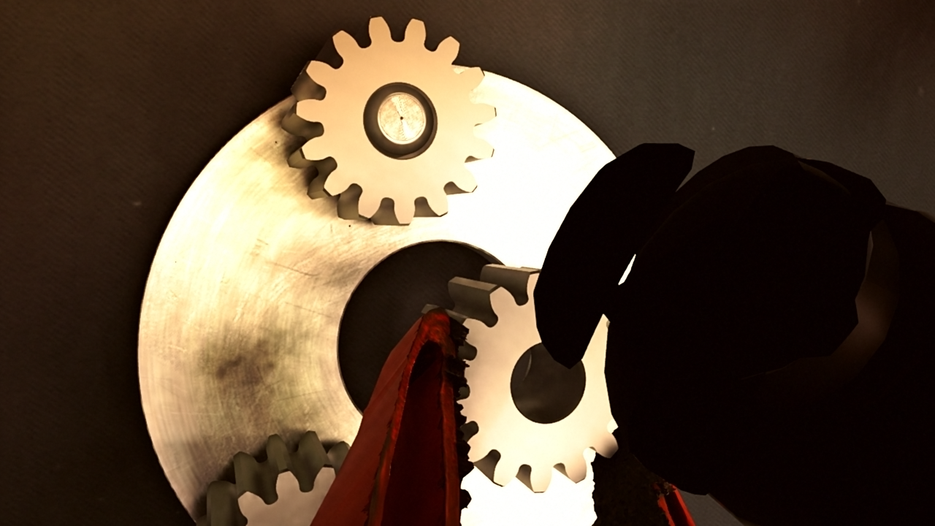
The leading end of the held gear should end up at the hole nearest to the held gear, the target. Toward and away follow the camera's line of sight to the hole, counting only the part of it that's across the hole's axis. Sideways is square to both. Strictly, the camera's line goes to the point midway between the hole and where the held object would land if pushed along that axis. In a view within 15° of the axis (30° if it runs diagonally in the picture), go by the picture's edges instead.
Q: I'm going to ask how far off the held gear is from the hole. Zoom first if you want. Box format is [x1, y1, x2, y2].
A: [240, 156, 610, 526]
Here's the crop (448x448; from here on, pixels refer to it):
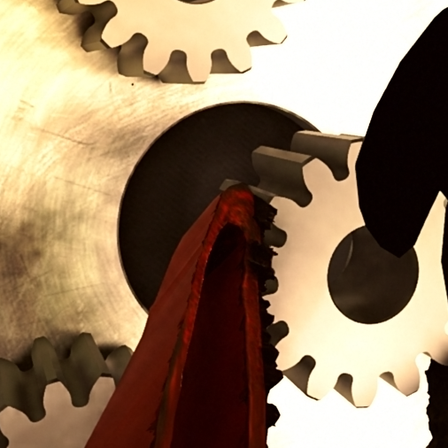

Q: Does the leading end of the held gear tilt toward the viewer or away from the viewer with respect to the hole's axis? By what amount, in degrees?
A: away, 1 degree

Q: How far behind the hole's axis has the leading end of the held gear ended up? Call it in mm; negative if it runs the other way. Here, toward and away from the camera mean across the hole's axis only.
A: 5.9

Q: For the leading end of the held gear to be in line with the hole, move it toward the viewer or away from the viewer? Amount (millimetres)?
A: toward, 5.9 mm

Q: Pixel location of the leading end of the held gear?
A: [313, 245]

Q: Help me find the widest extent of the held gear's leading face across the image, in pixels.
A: 232 px

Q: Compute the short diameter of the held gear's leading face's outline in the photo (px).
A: 211 px

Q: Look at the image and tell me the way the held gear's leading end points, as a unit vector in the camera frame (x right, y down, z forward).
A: [-0.33, -0.05, 0.94]

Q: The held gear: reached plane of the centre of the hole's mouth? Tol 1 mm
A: no

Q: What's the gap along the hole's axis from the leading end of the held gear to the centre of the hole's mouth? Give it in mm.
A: 22.0 mm

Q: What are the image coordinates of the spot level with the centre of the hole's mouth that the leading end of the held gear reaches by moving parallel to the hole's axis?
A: [272, 226]

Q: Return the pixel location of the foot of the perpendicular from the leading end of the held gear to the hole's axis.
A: [280, 246]
